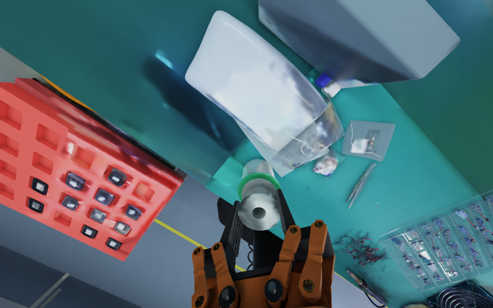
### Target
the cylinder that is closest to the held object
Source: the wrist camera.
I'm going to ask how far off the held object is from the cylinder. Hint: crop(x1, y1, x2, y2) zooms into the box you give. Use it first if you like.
crop(210, 130, 310, 230)
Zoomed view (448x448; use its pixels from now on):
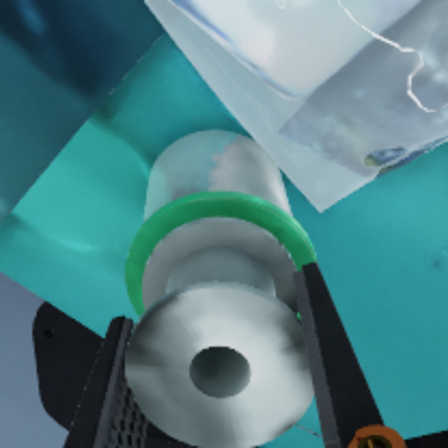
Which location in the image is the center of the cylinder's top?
(221, 282)
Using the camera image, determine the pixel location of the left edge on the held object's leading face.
(142, 287)
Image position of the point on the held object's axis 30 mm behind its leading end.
(220, 348)
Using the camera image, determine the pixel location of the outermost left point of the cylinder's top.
(124, 282)
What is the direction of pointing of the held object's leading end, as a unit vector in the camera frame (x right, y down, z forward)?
[0.09, -0.28, 0.96]
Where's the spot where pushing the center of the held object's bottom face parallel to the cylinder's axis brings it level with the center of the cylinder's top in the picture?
(220, 269)
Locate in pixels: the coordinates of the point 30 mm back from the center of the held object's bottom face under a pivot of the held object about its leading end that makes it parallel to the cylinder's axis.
(222, 357)
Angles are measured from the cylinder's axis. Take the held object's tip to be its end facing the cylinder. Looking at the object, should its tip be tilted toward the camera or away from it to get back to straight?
toward
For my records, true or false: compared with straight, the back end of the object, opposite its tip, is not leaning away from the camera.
True
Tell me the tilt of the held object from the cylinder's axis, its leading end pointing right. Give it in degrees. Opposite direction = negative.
1.0
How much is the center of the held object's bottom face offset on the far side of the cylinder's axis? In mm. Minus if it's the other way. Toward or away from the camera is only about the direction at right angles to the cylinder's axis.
-5.3
